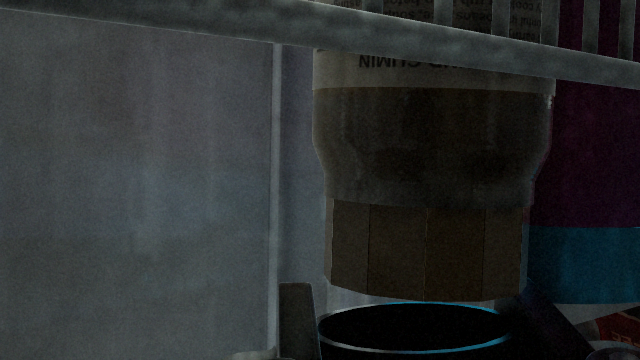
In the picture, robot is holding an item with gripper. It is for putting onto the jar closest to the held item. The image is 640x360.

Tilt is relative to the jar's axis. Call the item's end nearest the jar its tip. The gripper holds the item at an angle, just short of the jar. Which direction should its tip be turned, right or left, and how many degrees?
Right, 4 degrees
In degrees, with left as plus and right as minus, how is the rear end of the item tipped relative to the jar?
-4°
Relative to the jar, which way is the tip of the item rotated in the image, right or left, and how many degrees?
Left, 4 degrees
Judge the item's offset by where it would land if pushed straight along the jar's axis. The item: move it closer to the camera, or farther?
Closer
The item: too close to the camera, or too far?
Too far
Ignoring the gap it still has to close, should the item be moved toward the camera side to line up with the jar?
Yes
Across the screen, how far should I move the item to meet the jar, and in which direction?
1.9 mm to the right
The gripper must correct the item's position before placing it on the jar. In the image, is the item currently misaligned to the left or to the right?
To the left
